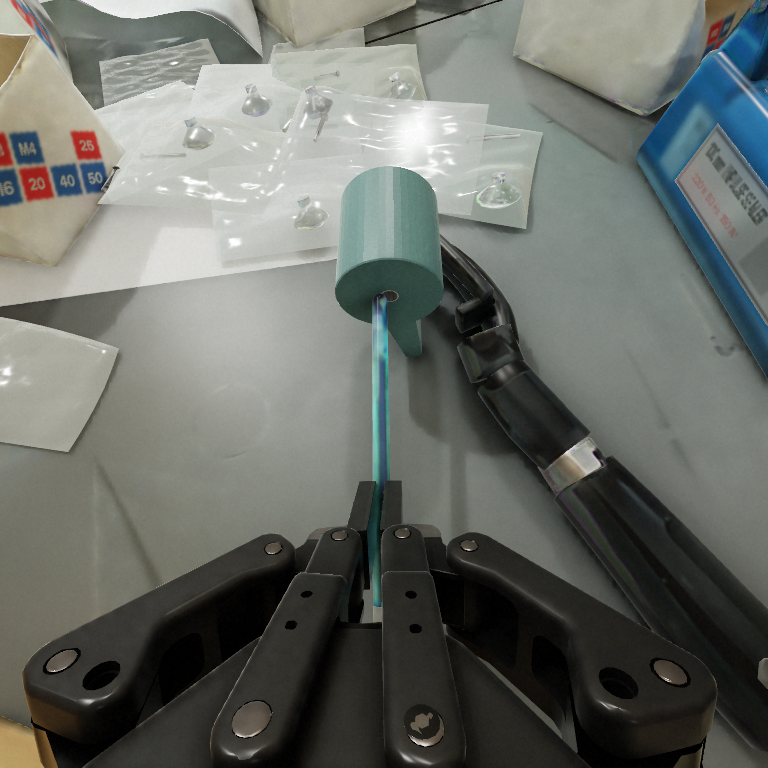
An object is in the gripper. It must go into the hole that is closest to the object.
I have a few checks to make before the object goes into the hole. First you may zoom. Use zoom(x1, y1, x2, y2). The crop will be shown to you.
zoom(340, 250, 440, 350)
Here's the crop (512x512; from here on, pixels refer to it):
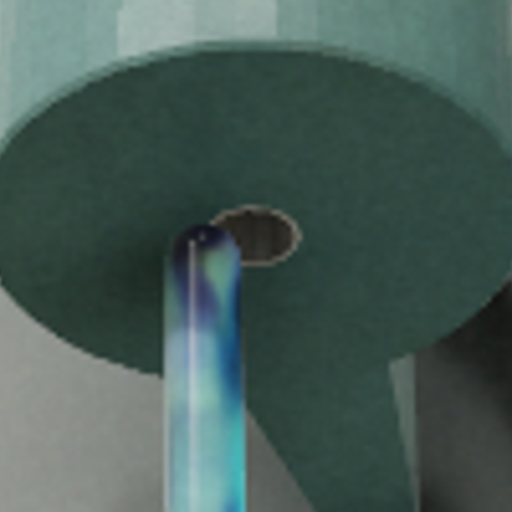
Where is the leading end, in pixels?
(202, 239)
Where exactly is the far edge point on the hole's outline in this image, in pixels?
(251, 263)
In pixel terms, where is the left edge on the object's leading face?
(166, 240)
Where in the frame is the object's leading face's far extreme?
(203, 259)
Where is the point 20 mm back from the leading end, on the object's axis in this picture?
(204, 430)
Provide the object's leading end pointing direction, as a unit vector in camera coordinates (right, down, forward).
[-0.01, -0.94, 0.34]
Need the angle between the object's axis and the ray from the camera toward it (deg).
58°
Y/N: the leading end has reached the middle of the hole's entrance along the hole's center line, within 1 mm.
yes
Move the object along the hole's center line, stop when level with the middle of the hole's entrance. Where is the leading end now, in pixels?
(202, 237)
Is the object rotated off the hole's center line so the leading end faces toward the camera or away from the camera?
toward
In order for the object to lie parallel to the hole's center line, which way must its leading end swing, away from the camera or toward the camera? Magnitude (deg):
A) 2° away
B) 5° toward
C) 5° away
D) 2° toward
C
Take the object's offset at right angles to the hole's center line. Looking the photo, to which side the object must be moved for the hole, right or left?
Right
